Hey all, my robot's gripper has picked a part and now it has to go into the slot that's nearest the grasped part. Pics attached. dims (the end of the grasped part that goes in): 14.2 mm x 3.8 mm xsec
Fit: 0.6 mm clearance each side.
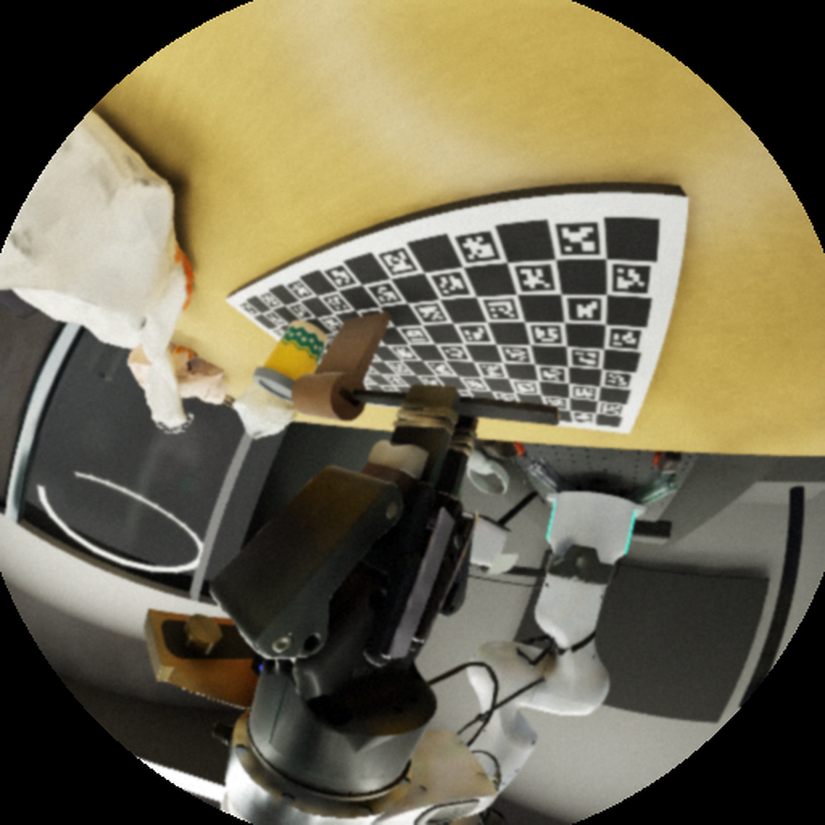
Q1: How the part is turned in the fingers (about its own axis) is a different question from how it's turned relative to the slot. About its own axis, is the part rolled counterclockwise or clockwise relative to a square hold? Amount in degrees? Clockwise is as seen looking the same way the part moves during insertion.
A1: counterclockwise, 6 deg

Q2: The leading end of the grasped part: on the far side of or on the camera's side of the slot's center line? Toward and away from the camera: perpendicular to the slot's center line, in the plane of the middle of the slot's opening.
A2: far side

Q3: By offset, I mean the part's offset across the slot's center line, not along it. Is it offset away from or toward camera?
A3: Away

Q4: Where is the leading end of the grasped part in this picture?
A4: (357, 396)

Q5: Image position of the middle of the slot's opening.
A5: (349, 397)

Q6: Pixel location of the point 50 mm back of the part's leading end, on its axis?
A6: (434, 403)

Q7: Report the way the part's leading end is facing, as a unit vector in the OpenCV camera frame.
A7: [-0.79, -0.10, 0.61]

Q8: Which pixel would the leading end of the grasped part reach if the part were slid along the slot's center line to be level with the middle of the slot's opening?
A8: (356, 396)

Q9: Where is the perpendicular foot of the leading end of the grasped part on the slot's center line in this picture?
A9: (351, 397)

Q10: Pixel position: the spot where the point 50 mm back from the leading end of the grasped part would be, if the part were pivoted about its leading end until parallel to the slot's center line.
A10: (434, 401)
